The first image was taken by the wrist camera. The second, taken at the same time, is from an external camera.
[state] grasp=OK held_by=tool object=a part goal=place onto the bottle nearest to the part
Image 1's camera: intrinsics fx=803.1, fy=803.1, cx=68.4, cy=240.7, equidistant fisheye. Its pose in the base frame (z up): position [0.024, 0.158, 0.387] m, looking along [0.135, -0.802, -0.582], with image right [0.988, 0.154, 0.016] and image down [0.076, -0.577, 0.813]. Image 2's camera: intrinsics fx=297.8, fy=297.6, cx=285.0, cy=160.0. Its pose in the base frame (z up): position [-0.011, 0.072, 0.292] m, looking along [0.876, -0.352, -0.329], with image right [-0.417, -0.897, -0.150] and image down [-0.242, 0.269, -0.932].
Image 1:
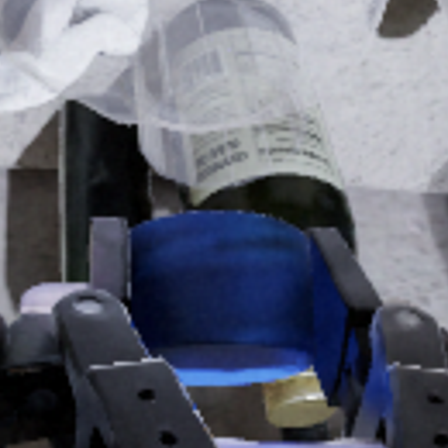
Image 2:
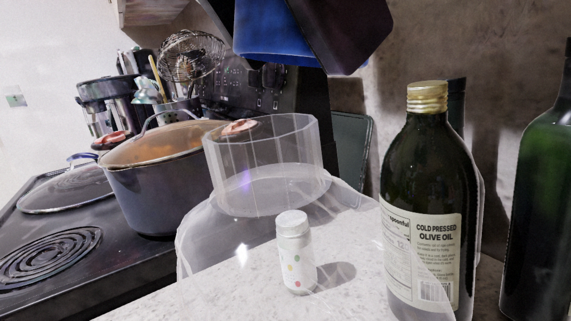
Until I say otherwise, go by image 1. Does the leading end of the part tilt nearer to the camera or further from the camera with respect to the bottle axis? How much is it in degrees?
Nearer, 14°
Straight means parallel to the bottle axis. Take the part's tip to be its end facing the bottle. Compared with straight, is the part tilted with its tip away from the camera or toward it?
It's tilted with its tip toward the camera.
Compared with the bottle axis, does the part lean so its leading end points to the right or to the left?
Right
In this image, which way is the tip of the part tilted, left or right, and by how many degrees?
Right, 7 degrees
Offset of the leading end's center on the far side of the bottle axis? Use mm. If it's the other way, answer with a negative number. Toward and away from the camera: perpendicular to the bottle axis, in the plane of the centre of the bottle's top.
15.6
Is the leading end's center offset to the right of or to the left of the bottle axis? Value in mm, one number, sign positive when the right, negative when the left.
-6.6
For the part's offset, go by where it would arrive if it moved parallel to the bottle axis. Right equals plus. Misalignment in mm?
-6.6 mm
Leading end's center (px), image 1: (212, 246)
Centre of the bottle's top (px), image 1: (224, 134)
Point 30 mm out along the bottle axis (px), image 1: (246, 251)
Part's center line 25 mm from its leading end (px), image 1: (213, 361)
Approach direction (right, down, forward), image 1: [-0.02, -0.81, 0.58]
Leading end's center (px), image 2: (299, 61)
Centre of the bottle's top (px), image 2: (259, 126)
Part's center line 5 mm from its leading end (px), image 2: (301, 45)
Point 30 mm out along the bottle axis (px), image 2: (240, 23)
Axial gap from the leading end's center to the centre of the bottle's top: 17.1 mm
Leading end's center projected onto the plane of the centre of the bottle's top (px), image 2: (306, 115)
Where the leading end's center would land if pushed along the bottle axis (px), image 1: (202, 185)
